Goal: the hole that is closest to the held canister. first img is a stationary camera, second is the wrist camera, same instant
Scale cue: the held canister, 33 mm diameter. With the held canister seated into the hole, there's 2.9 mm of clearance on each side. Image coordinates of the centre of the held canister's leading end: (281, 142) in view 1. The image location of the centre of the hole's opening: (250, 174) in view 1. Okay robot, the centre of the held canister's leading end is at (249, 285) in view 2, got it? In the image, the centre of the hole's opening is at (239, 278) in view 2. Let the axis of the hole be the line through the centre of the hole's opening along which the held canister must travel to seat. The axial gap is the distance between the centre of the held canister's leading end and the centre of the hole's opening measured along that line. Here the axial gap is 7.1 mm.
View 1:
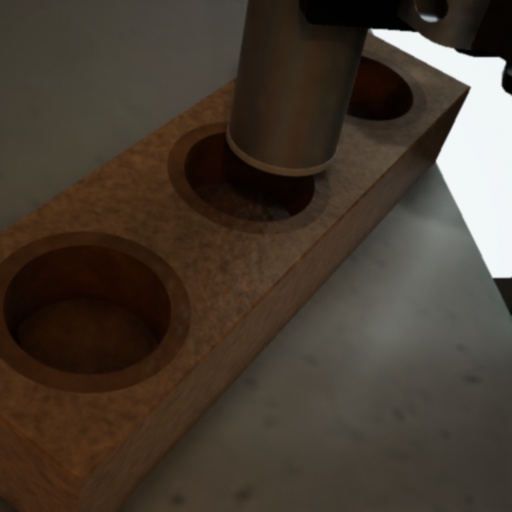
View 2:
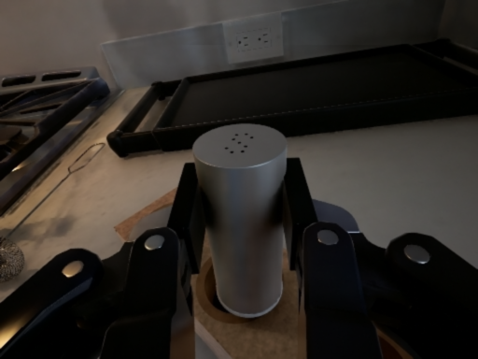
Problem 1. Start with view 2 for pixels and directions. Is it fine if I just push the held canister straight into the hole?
No. Swing the held canister's rear end 5 deg left, pivoting on its bottom. Shift the held canister 4.2 mm left and 10.3 mm farther from the camera. Then push it straight in.
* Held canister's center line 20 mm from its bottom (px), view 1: (294, 83)
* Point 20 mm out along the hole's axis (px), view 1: (264, 119)
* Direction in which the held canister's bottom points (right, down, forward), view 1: [-0.15, 0.73, 0.66]
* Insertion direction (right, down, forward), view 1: [-0.20, 0.67, 0.72]
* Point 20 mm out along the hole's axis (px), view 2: (233, 255)
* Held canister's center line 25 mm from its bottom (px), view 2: (246, 252)
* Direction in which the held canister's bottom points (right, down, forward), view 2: [0.06, 0.82, 0.57]
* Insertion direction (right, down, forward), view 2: [0.15, 0.79, 0.59]
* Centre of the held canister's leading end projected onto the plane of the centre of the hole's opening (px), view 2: (251, 293)
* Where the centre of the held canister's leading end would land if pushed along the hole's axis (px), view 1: (276, 161)
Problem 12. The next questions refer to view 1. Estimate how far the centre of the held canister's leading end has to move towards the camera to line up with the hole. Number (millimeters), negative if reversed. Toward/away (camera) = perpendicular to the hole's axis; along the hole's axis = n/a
9.2
